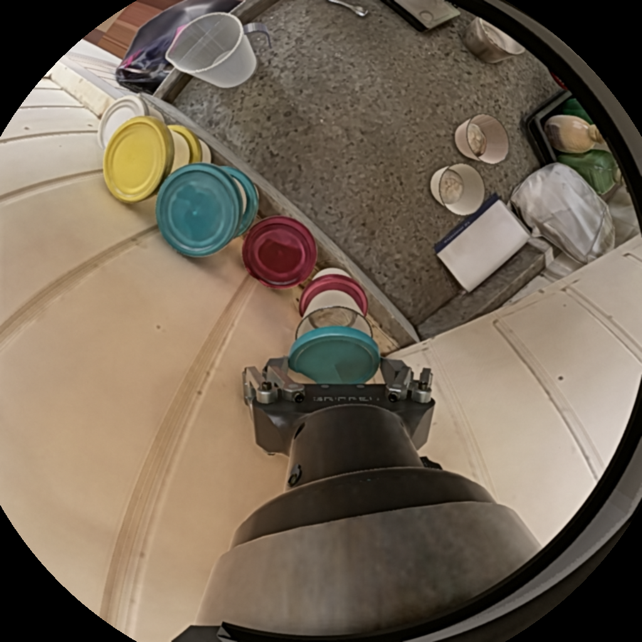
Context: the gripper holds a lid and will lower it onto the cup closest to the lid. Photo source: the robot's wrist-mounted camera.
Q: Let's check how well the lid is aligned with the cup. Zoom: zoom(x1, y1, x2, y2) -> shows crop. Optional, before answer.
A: zoom(270, 270, 420, 420)
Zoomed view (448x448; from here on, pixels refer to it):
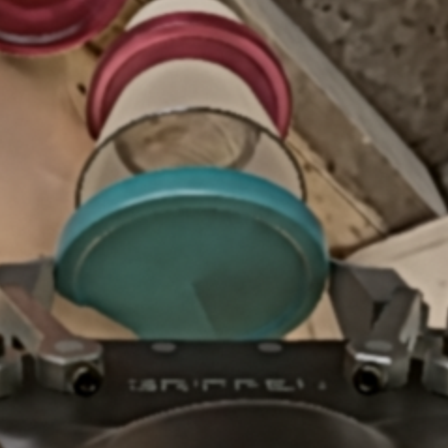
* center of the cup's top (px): x=191, y=209
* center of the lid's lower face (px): x=191, y=266
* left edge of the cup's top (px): x=74, y=215
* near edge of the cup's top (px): x=186, y=107
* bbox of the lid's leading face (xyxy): [53, 167, 327, 342]
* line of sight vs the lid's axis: 50 deg
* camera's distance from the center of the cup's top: 25.0 cm
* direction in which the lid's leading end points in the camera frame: [0.00, -0.67, 0.75]
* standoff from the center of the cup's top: 28.8 mm
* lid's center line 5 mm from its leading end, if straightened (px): x=191, y=278
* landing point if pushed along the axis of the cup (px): x=188, y=208
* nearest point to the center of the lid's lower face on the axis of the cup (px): x=194, y=268
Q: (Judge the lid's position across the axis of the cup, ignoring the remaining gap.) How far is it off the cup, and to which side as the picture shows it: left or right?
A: 0.9 mm to the left
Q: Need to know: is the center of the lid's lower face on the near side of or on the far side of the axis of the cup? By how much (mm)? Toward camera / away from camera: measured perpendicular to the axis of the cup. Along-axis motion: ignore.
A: 0.7 mm to the near side
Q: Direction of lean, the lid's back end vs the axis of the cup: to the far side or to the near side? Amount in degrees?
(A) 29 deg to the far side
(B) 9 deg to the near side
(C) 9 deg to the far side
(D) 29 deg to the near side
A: C
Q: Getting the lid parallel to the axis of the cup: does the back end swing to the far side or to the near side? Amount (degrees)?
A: 9 deg to the near side
